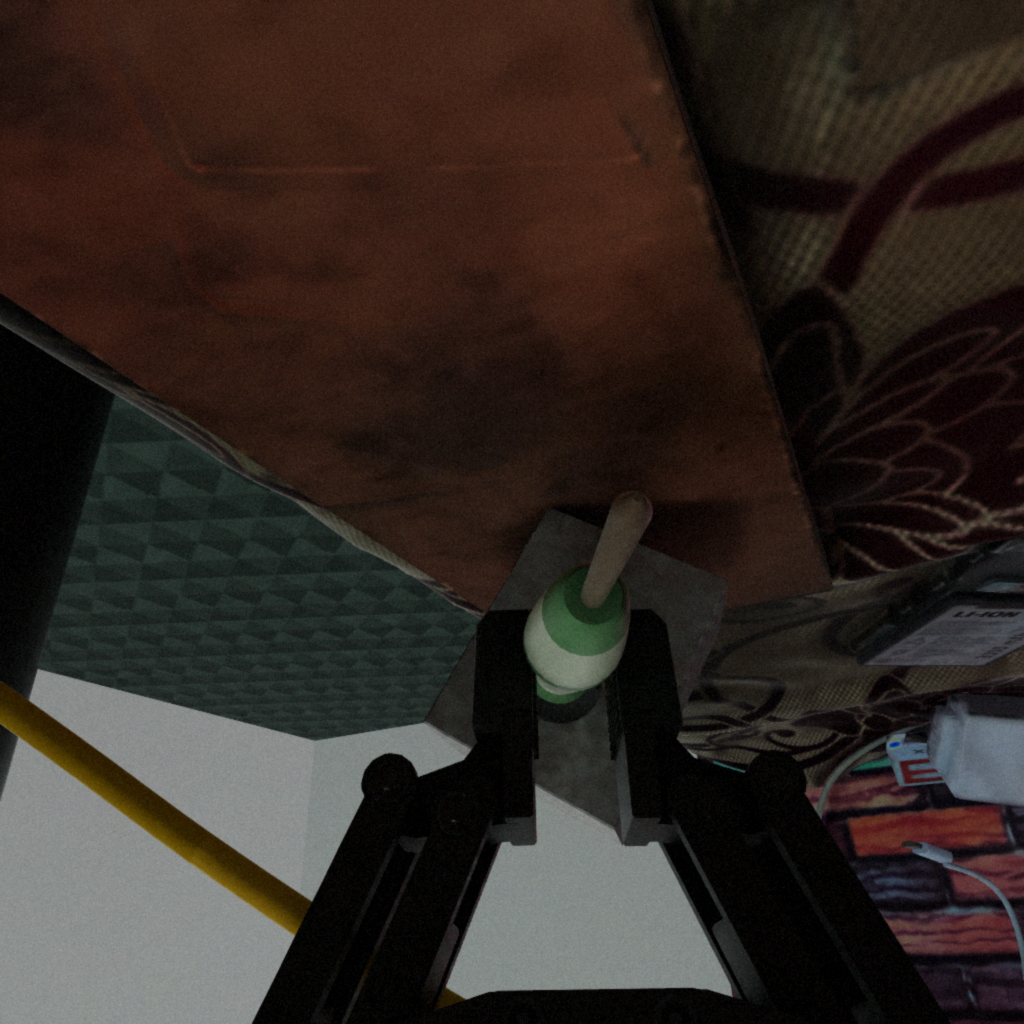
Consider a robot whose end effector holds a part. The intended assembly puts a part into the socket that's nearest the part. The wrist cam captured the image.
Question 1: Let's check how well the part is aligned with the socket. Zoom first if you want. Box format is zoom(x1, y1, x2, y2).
zoom(450, 540, 690, 780)
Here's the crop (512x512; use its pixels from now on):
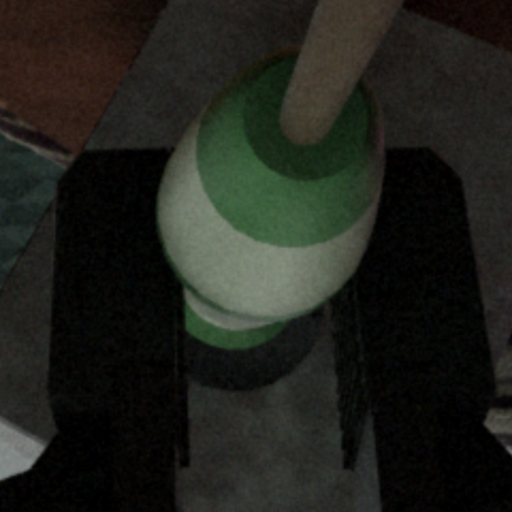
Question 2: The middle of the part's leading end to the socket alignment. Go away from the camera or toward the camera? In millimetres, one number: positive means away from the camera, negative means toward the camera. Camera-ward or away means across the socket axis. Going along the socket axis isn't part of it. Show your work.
Leading end at (233, 277), socket at (236, 302)
Gap along the axis ≈ 4.3 mm
Pushed straight in, it lands at (237, 288)
Its miss has a component of 12.6 px away from the camera
Scale that way ≈ 9.03 px/mm
Offset = 12.6 / 9.03 = 1.4 mm
Final answer: -1.4
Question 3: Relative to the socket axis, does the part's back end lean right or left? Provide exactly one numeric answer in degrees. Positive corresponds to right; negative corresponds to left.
+3
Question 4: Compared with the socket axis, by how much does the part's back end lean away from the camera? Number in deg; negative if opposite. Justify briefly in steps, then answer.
If it were straight, the part would be seen about 18° from end-on
It's seen about 4° from end-on
Its back end leans 18 - 4 = 14° toward the camera, so its leading end points away from the camera
Final answer: -14
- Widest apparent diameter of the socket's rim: 176 px
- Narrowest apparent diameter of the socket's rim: 171 px
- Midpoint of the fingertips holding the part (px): (252, 147)
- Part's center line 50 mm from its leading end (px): (253, 232)
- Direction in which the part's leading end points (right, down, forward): [0.03, 0.27, 0.96]
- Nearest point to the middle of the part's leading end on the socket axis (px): (232, 291)
